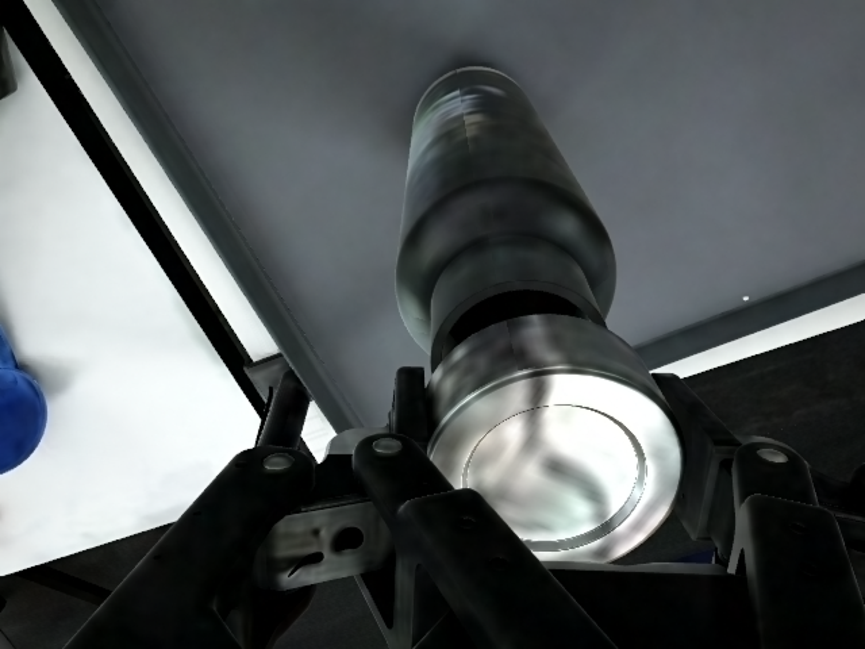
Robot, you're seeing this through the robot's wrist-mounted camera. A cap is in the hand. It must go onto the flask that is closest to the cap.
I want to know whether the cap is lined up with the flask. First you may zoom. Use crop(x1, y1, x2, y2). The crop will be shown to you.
crop(380, 190, 730, 540)
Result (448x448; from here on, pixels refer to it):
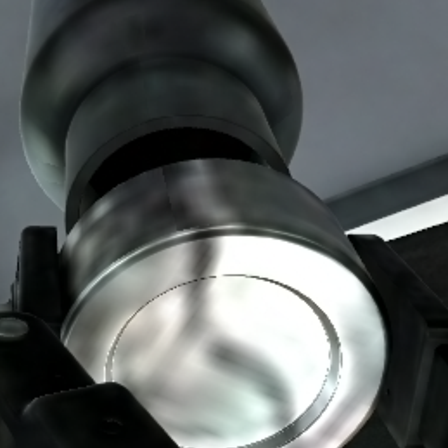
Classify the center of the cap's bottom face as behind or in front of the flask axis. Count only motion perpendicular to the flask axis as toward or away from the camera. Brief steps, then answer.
Leading end at (200, 292), flask at (180, 219)
Gap along the axis ≈ 22.1 mm
Pushed straight on, it lands at (186, 228)
Its miss has a component of 10.0 px away from the viewer
Scale that way ≈ 4.05 px/mm
Offset = 10.0 / 4.05 = 2.5 mm
Answer: behind
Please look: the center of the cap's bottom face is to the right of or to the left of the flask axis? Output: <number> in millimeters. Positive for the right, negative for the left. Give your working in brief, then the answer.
Leading end at (200, 292), flask at (180, 219)
Gap along the axis ≈ 22.1 mm
Pushed straight on, it lands at (186, 228)
Its miss has a component of 4.1 px to the right
Scale that way ≈ 4.85 px/mm
Offset = 4.1 / 4.85 = 0.8 mm
Answer: 0.8
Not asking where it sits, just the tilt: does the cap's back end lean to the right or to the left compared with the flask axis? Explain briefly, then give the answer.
Leading end at (200, 292)
20 mm back along its center line: (219, 361)
If it were straight, that would be at (216, 366)
The difference has a component of 3.6 px to the right
At about 6.07 px/mm, that's 3.6 / 6.07 = 0.6 mm
Its back end leans asin(0.6 / 20) = 2° that way, so its leading end points to the left
Answer: right
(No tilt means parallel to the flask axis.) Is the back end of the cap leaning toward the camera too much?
Yes
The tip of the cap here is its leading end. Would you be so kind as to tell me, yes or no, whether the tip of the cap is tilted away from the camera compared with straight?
Yes
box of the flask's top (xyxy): [65, 113, 297, 312]
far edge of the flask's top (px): (200, 310)
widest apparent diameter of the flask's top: 234 px
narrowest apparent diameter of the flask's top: 196 px
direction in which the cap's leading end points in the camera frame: [-0.02, -0.44, 0.90]
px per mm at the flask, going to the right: 4.9
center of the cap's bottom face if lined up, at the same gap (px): (194, 283)
